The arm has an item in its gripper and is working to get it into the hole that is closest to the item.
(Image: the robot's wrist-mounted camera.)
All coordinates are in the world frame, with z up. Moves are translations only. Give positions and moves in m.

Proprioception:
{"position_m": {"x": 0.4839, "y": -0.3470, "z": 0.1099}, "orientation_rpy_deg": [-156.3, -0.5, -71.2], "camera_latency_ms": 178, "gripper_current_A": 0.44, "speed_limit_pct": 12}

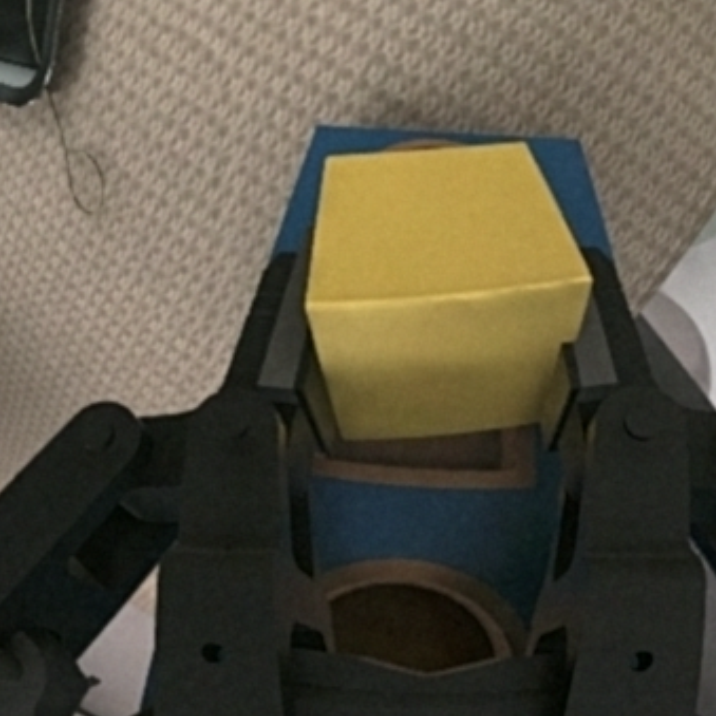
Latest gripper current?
0.44 A
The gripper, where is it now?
{"x": 0.4839, "y": -0.3470, "z": 0.1099}
